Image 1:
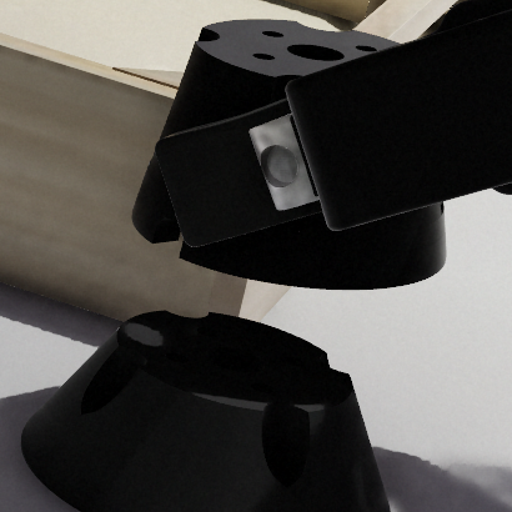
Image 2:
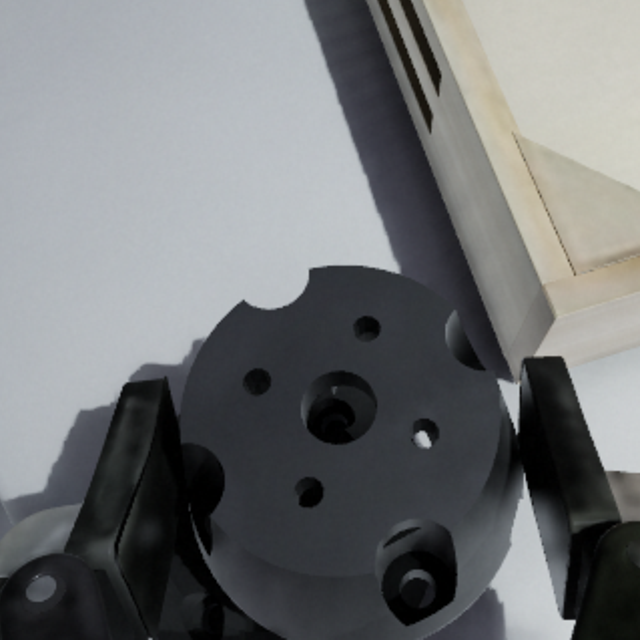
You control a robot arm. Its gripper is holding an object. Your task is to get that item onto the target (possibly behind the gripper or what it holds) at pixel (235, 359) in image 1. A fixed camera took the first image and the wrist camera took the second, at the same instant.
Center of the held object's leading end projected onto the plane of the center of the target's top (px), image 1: [265, 331]
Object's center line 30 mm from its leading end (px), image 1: [310, 89]
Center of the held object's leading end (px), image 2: [354, 470]
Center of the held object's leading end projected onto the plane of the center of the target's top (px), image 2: [358, 485]
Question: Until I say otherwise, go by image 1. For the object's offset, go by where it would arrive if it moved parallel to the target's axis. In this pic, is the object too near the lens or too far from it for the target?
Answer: Too far
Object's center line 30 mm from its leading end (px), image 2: [342, 421]
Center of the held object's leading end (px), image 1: [289, 235]
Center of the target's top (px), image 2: [267, 510]
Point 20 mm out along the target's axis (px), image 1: [258, 265]
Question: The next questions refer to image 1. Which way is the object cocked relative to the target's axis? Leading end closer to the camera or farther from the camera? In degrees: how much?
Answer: Closer, 1 deg
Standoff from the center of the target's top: 20.8 mm
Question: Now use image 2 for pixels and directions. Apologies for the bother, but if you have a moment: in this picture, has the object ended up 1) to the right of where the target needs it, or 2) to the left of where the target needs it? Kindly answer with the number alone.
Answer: 1
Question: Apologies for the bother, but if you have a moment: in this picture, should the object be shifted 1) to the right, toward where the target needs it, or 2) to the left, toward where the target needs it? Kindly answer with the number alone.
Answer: 2
